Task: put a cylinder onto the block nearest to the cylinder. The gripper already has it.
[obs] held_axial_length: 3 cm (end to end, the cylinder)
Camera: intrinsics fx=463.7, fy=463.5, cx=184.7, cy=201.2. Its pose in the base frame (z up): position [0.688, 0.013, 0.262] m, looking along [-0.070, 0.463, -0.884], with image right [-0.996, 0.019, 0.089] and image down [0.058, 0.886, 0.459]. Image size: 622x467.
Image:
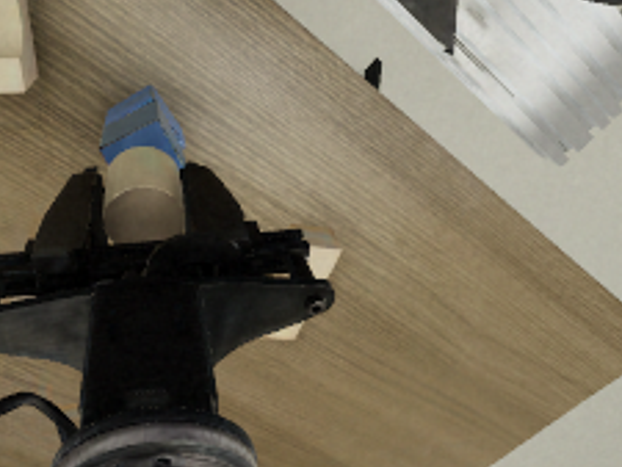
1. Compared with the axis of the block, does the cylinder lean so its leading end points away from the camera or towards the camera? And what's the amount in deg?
Towards, 6°
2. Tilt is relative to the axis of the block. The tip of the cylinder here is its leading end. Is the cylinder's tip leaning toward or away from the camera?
It's leaning toward the camera.
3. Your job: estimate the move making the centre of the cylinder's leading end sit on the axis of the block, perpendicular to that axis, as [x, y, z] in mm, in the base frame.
[-0.3, -0.5, 0.0]
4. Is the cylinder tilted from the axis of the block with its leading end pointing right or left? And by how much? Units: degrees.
0°
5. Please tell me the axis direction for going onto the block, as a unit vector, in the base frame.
[0.00, 0.00, -1.00]
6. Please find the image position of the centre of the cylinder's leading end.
(143, 178)
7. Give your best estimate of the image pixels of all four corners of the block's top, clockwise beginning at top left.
(95, 149), (158, 117), (189, 175), (130, 204)
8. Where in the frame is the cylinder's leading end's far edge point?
(144, 209)
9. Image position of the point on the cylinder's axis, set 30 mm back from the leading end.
(144, 222)
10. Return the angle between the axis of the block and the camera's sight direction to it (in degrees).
23°
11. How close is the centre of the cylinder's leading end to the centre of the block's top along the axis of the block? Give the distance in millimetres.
Can't tell exactly from this far: about 10 to 31 mm. A closer look would help.
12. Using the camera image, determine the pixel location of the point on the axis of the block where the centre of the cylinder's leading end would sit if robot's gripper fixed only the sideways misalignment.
(144, 177)
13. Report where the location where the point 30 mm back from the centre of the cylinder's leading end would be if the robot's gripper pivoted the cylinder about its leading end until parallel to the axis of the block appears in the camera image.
(144, 215)
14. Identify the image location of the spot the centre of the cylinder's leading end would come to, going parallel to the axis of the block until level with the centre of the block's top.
(143, 163)
